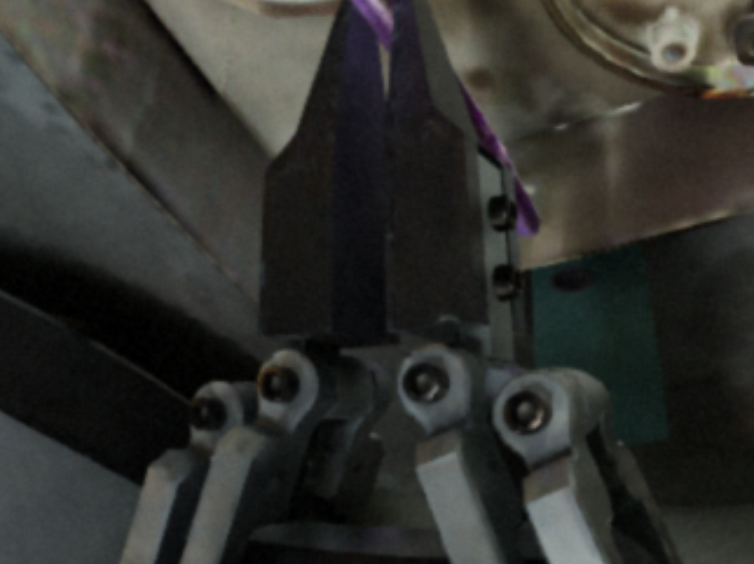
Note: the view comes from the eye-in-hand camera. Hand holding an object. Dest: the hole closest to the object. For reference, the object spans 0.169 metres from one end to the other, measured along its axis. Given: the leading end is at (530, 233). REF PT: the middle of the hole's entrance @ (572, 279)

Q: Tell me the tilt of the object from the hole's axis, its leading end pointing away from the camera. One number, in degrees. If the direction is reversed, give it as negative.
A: 7
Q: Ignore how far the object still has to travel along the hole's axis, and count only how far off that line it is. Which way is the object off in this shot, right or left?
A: It's off to the left.
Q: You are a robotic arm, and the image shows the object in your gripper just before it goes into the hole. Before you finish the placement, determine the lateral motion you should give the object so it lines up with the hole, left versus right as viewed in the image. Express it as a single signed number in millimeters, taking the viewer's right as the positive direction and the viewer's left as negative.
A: +6 mm
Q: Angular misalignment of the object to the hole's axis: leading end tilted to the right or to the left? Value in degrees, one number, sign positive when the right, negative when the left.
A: 7
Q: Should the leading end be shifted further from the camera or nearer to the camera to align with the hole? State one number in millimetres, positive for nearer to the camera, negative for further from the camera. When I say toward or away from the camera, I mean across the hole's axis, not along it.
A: 1
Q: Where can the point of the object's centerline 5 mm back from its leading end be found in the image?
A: (524, 224)
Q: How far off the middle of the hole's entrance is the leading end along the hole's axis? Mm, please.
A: 23 mm
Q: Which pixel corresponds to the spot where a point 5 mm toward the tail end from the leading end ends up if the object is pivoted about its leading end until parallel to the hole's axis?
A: (526, 221)
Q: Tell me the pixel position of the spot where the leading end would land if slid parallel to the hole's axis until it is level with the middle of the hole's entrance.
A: (549, 284)
